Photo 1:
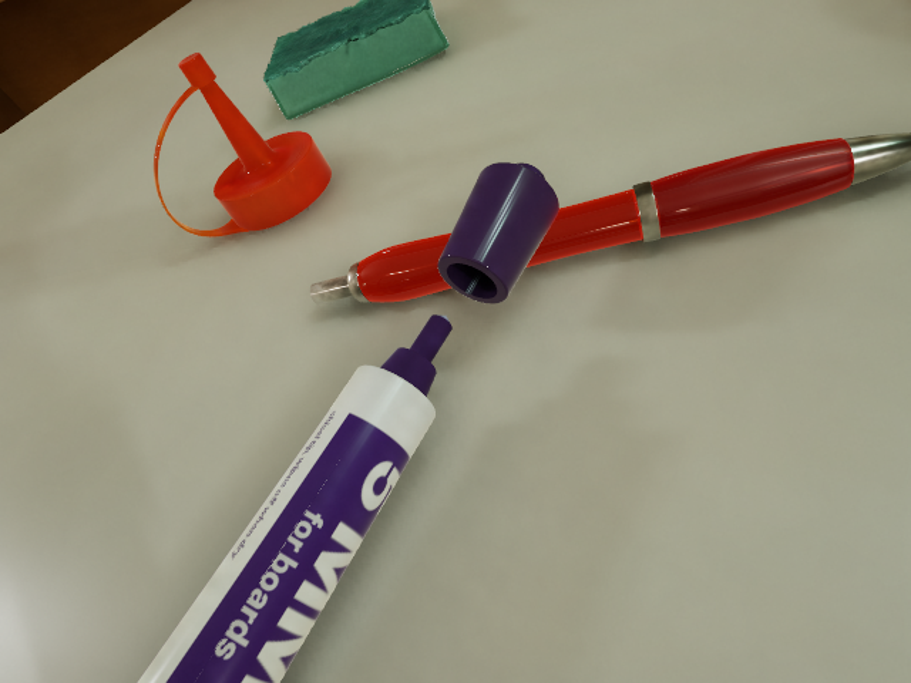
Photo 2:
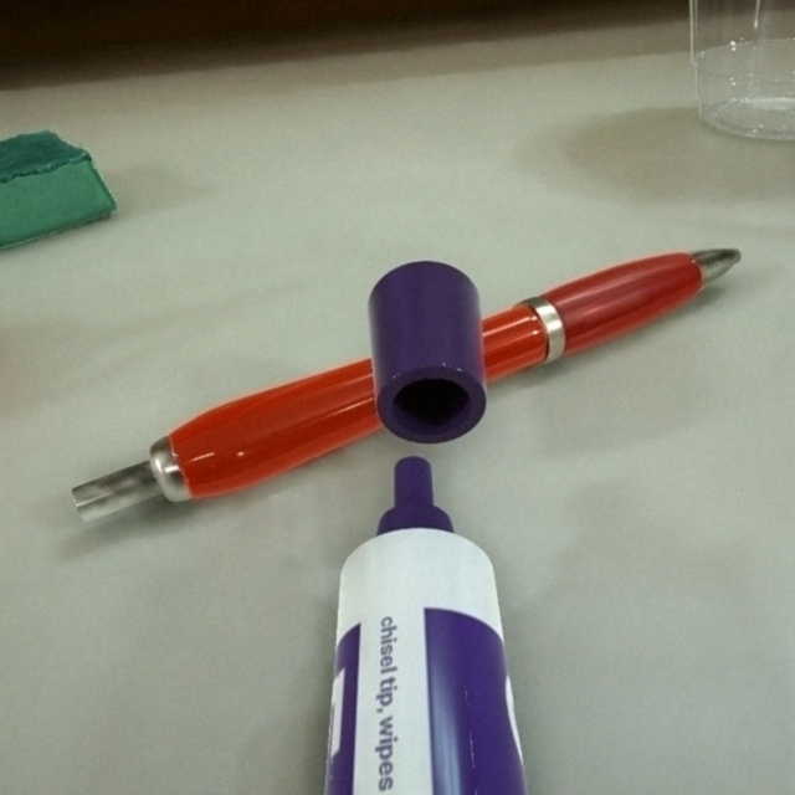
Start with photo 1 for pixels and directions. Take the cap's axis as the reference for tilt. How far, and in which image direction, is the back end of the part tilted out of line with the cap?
4° to the left
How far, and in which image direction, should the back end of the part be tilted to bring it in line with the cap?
4° to the right
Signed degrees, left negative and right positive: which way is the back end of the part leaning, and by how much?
-4°
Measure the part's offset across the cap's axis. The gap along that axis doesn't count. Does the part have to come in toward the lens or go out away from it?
in
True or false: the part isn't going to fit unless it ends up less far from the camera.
True
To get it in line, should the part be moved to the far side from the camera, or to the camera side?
To the camera side, 3.4 mm.
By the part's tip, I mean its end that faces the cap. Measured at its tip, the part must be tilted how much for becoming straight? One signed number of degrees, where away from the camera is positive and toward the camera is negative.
-5°
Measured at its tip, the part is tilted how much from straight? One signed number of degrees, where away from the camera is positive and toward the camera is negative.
+5°
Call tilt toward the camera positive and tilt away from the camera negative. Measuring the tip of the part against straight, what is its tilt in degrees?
-5°
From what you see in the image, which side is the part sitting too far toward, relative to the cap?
The left
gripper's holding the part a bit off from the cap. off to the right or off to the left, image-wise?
to the left
